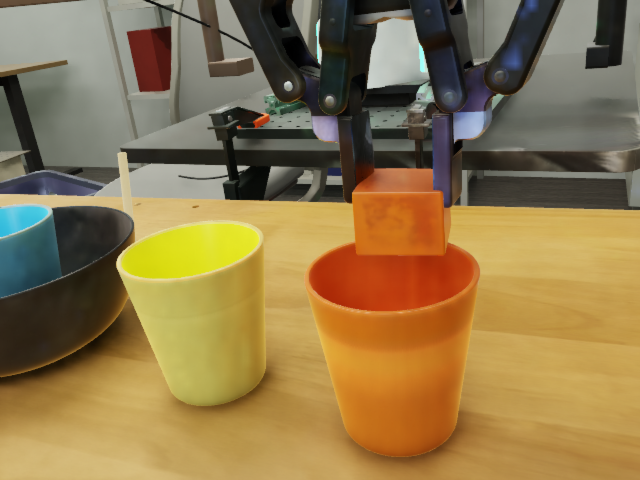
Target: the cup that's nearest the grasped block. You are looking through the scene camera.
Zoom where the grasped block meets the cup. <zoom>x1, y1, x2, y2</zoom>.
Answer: <zoom>280, 90, 600, 410</zoom>
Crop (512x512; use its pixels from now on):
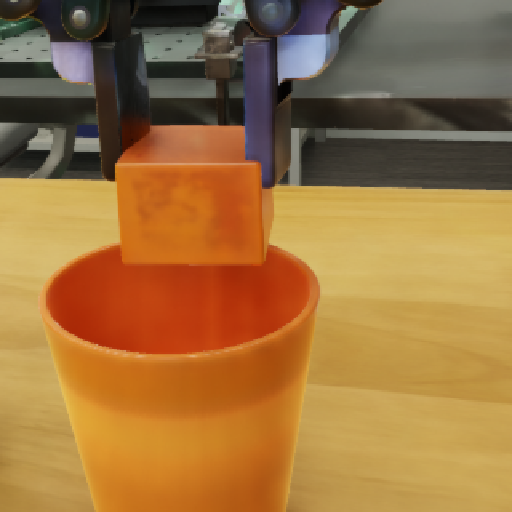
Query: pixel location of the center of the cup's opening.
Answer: [176, 287]
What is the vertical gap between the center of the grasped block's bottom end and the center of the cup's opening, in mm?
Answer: 12.4 mm
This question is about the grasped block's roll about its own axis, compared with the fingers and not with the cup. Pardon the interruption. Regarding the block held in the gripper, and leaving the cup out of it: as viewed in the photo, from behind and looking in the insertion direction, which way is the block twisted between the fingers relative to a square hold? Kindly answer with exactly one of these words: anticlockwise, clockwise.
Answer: anticlockwise
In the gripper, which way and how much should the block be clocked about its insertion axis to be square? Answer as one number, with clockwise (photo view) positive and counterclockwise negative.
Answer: 10°
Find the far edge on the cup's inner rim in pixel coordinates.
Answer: [174, 237]
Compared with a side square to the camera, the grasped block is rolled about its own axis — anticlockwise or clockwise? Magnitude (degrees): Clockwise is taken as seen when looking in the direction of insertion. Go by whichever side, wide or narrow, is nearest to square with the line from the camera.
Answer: Clockwise, 8°
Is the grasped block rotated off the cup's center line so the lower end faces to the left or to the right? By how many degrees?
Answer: 0°
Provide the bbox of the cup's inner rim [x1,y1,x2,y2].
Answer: [47, 237, 310, 353]
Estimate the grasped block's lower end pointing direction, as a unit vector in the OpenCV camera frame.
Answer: [0.10, 0.93, 0.36]
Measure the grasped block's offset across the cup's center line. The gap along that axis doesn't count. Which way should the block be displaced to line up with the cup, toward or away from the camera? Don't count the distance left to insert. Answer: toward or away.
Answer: toward
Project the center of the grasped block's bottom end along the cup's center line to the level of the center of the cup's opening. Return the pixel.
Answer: [203, 280]
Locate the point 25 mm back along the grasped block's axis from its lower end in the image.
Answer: [196, 152]
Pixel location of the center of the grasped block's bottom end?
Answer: [201, 240]
